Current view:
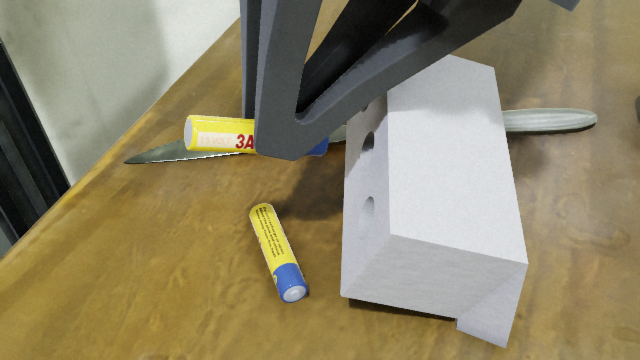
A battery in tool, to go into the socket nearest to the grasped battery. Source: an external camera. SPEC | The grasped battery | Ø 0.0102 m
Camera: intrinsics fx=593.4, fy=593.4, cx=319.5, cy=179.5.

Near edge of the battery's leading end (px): (332, 141)
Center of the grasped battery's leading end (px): (324, 140)
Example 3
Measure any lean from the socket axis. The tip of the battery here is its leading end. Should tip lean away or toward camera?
toward
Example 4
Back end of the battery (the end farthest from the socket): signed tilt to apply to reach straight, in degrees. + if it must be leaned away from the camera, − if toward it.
17°
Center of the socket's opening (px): (366, 151)
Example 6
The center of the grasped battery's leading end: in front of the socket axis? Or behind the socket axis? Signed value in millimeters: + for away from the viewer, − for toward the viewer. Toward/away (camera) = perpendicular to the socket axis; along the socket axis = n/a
0
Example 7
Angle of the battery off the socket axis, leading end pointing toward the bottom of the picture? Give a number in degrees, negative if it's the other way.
-9
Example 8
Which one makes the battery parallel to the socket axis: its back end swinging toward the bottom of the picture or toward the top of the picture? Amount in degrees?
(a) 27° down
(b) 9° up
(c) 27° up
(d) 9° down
b
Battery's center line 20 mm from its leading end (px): (266, 137)
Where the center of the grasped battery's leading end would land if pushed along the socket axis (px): (366, 151)
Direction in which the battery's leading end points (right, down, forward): [0.88, 0.02, 0.47]
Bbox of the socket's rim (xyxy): [359, 131, 374, 171]
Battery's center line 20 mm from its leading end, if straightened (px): (263, 125)
